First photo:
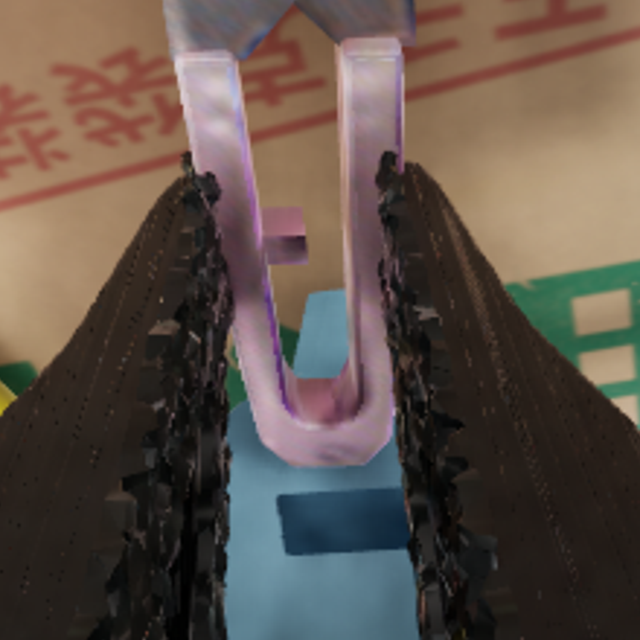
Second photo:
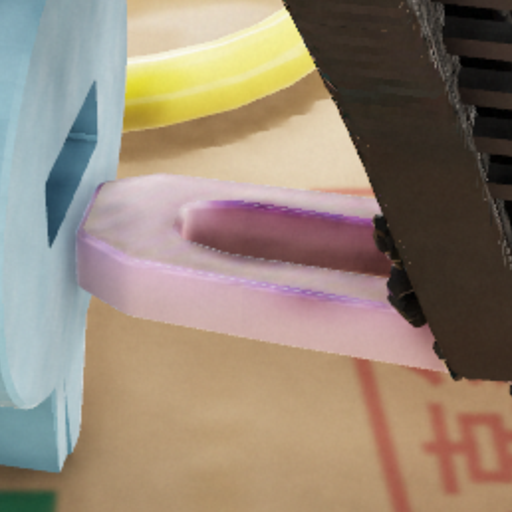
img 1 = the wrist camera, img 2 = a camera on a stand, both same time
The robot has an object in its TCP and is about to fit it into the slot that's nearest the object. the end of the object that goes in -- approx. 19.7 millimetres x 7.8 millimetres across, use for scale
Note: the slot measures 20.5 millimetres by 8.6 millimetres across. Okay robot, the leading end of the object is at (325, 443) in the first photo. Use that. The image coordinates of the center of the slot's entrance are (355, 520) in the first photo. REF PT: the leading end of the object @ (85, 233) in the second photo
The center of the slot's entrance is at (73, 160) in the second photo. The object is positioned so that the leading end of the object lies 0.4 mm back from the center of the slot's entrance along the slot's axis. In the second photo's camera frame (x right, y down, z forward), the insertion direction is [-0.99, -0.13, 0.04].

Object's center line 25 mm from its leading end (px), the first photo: (314, 330)
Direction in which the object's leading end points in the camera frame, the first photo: [0.06, 0.73, 0.68]
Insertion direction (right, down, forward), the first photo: [0.04, 0.72, 0.70]
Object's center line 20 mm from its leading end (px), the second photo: (276, 261)
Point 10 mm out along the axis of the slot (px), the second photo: (174, 174)
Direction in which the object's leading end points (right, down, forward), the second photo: [-0.99, -0.14, 0.02]
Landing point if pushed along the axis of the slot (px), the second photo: (82, 233)
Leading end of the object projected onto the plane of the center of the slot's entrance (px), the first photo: (325, 444)

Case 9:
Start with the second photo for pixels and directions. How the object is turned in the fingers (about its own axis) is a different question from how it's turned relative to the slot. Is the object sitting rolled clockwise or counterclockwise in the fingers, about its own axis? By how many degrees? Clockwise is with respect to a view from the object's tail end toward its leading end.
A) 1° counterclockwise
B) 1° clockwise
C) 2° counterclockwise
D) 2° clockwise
D

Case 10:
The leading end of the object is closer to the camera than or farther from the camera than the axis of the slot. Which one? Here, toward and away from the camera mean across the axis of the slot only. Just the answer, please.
Farther

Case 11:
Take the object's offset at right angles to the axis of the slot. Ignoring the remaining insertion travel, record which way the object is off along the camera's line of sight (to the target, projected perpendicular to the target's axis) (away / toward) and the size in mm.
Away, 9 mm

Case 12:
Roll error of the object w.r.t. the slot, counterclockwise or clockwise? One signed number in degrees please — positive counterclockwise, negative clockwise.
-2

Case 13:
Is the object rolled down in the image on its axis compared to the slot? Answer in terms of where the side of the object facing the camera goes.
No

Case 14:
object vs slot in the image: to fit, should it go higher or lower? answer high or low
high
